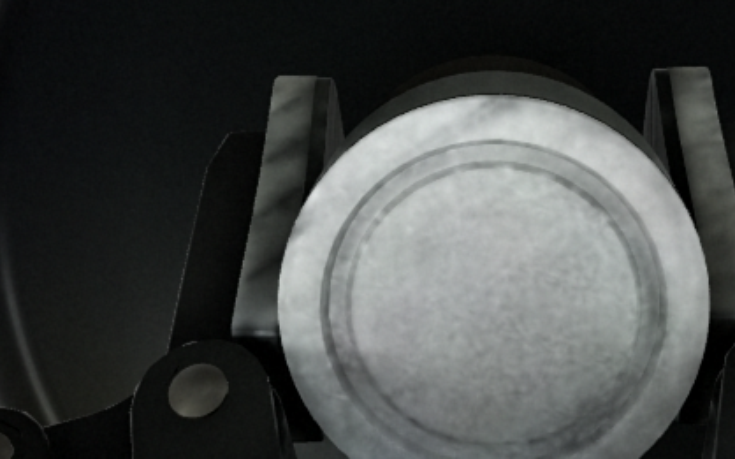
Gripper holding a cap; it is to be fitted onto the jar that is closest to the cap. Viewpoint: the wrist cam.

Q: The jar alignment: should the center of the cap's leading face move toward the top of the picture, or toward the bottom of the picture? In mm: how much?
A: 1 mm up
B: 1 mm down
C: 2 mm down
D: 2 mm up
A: D

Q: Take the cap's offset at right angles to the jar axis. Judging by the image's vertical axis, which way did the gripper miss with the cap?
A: Down

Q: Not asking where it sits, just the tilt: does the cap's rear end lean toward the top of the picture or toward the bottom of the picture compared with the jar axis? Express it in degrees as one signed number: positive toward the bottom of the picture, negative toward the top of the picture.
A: 11

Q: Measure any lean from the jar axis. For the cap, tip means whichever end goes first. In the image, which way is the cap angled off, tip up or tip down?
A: Tip up

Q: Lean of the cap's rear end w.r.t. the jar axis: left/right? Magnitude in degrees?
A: 0°

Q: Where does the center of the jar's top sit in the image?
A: [491, 211]

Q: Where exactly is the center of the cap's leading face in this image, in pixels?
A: [494, 263]

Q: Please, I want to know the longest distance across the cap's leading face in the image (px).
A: 389 px

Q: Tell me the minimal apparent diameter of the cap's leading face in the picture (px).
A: 374 px

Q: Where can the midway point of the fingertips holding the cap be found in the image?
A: [492, 106]

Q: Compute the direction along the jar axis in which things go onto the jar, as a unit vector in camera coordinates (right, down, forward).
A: [0.00, 0.05, 1.00]

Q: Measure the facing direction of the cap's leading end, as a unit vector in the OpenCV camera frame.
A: [0.00, -0.14, 0.99]

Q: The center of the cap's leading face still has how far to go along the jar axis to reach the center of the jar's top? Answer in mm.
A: Unclear when looking along the axis: probably 24 to 40 mm. A look from the side would help.

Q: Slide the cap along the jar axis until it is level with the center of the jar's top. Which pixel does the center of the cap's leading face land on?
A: [494, 231]

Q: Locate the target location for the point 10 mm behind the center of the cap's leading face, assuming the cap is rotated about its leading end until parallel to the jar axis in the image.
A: [494, 278]

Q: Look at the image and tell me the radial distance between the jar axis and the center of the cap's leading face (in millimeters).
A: 3 mm
